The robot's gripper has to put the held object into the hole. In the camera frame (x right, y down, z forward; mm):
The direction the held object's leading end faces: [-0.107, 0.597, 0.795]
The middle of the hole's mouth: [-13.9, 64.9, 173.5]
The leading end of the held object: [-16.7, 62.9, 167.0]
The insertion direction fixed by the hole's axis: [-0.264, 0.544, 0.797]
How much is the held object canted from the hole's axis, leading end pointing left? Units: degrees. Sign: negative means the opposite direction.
-9
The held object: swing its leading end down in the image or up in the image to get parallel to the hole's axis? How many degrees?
up, 3°
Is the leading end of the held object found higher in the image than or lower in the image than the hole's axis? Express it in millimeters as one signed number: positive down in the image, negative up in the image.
+2.0
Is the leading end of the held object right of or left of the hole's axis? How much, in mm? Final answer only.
left, 4.4 mm
